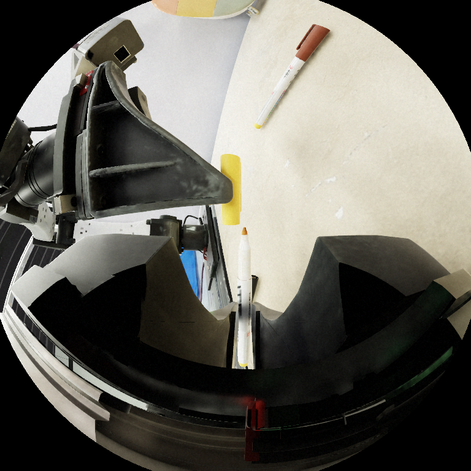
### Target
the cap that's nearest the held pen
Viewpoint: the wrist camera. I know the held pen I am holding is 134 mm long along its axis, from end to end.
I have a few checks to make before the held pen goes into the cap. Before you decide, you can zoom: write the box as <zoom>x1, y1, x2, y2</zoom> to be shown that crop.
<zoom>220, 200, 320, 300</zoom>
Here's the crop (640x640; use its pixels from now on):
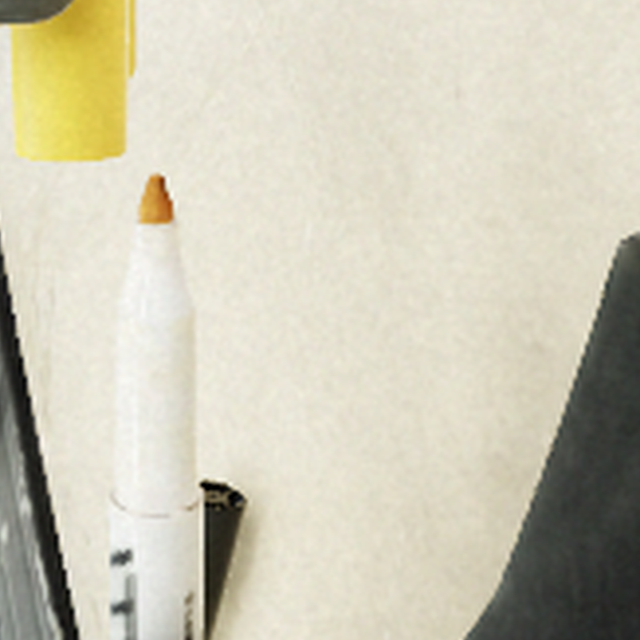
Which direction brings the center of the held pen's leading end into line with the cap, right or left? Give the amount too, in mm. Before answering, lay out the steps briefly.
Leading end at (156, 173), cap at (71, 151)
Gap along the axis ≈ 1.8 mm
Pushed straight in, it lands at (156, 154)
Its miss has a component of 85.2 px right
Scale that way ≈ 10.56 px/mm
Offset = 85.2 / 10.56 = 8.1 mm
Final answer: 8.1 mm left
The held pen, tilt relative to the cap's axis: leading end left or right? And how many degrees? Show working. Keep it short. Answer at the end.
Leading end at (156, 173)
50 mm back along its center line: (156, 624)
If it were straight, that would be at (154, 619)
The difference has a component of 1.5 px right
At about 9.08 px/mm, that's 1.5 / 9.08 = 0.2 mm
Its rear end leans asin(0.2 / 50) = 0° that way
Final answer: 0 degrees
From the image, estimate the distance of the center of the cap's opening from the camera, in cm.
10.5 cm
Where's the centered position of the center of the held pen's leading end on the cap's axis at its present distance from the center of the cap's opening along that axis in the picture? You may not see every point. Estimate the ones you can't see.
(71, 170)
